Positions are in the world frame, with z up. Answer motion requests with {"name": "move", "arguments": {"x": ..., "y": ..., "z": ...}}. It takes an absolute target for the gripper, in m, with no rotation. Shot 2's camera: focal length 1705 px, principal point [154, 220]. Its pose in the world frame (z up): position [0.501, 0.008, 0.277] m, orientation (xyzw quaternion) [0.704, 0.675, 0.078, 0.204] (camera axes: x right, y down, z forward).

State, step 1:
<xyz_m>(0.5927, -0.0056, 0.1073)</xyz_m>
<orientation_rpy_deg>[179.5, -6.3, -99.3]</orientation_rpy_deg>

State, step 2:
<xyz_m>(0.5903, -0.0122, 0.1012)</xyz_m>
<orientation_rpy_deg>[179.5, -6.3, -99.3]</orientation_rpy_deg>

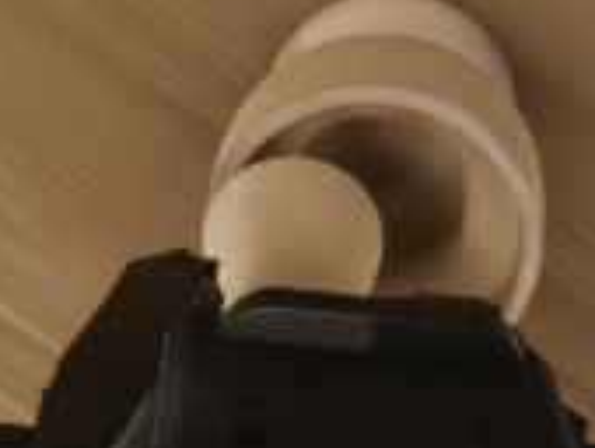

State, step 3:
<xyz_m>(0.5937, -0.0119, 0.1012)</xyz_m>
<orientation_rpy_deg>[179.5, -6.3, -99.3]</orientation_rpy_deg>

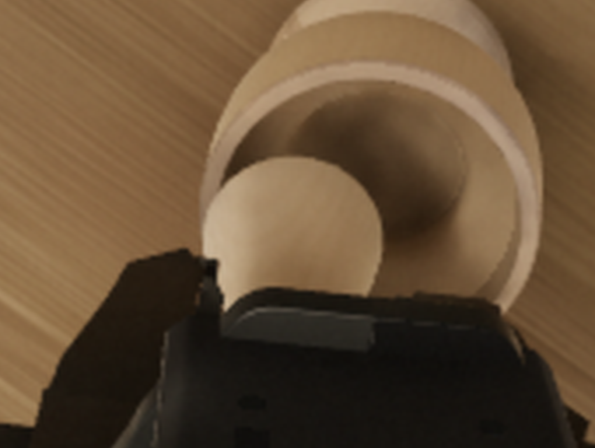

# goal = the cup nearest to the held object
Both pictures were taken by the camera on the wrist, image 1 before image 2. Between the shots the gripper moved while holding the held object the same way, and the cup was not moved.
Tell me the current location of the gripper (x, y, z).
(0.5937, -0.0119, 0.1012)
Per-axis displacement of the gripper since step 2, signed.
(0.0034, 0.0003, 0.0000)
